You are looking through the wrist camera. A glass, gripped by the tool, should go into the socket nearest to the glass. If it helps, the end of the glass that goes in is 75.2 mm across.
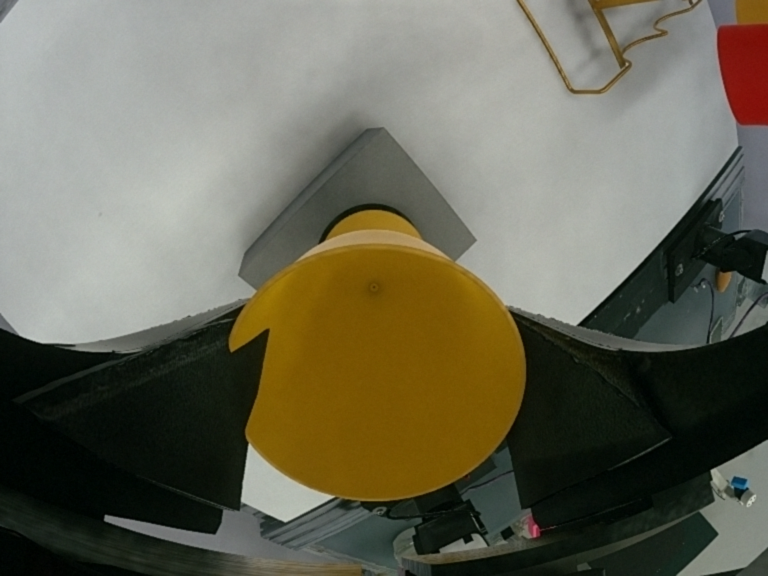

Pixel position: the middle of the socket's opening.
[370, 256]

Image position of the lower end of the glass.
[374, 263]

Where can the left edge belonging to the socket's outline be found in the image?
[316, 262]

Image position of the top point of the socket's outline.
[369, 203]

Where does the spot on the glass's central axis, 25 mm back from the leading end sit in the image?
[374, 272]

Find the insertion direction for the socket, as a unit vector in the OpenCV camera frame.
[-0.27, -0.40, 0.88]

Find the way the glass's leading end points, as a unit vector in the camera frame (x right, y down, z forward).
[-0.03, -0.28, 0.96]

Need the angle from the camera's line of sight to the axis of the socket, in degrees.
23°

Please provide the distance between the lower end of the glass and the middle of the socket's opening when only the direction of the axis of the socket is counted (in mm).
15.2 mm

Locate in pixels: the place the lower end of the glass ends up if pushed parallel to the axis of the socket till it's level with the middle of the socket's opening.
[369, 256]

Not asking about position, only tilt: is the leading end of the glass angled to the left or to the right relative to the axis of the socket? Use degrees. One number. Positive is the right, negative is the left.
14

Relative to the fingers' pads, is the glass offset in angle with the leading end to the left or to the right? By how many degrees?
right, 2°

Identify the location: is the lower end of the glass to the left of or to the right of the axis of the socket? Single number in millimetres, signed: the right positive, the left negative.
-0.9

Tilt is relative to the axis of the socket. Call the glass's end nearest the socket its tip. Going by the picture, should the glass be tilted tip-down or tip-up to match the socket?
tip-up

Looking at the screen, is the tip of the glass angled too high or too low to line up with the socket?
Too low
